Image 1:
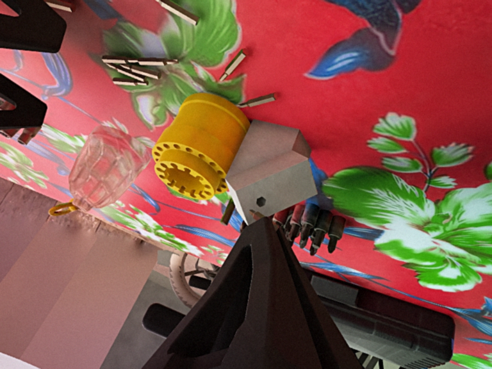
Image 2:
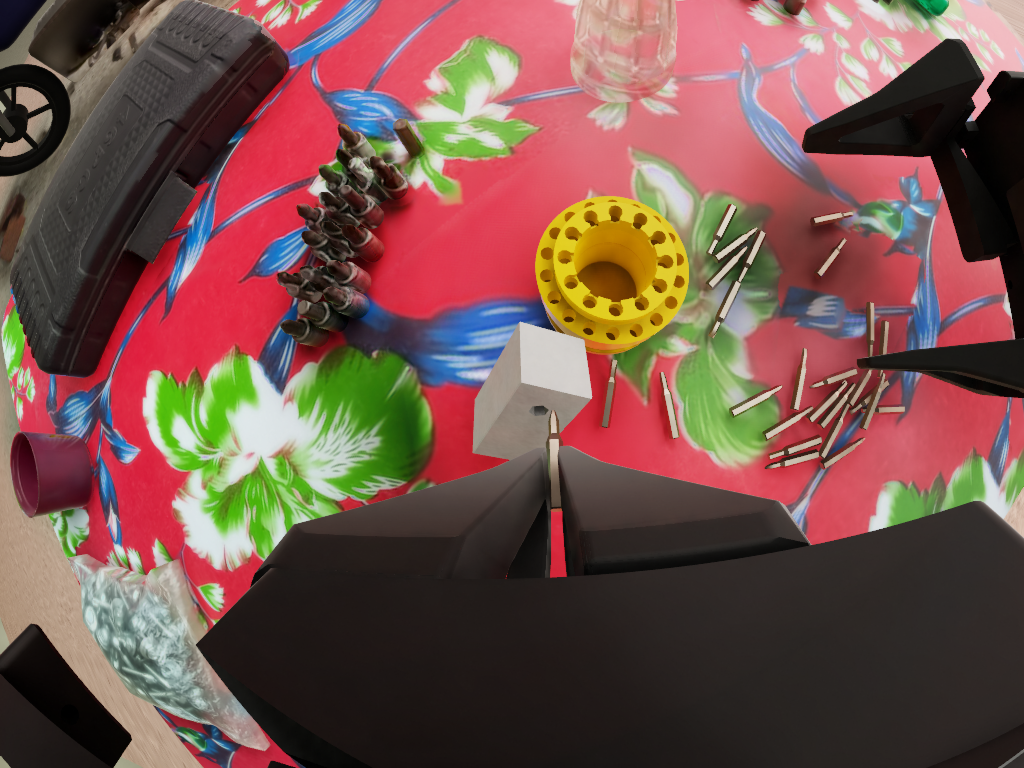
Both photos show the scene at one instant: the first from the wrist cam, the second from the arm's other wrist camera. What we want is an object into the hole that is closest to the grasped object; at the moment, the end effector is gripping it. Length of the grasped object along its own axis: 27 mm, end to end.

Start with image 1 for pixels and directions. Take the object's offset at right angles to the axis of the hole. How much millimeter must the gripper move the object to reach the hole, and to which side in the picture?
7.6 mm to the right
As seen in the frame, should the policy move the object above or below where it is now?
Above
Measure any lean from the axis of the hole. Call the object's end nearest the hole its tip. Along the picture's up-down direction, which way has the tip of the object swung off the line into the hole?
Downward
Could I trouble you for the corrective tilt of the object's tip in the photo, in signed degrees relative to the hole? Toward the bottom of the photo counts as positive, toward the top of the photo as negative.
-4.4°
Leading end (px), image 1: (249, 210)
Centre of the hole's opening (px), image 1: (261, 201)
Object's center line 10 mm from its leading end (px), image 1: (258, 216)
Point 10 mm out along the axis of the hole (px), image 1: (267, 208)
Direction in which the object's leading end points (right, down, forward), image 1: [-0.39, -0.21, 0.90]
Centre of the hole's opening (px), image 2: (538, 410)
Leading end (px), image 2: (553, 410)
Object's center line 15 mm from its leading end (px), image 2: (555, 464)
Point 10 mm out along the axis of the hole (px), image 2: (540, 441)
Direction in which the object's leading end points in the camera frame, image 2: [0.00, -0.87, 0.49]
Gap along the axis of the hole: 4.7 mm
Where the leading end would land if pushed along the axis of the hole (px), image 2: (552, 396)
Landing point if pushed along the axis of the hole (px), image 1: (247, 207)
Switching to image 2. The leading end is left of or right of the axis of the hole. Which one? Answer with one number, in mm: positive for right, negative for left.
+4.0
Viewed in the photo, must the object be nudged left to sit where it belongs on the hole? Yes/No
Yes
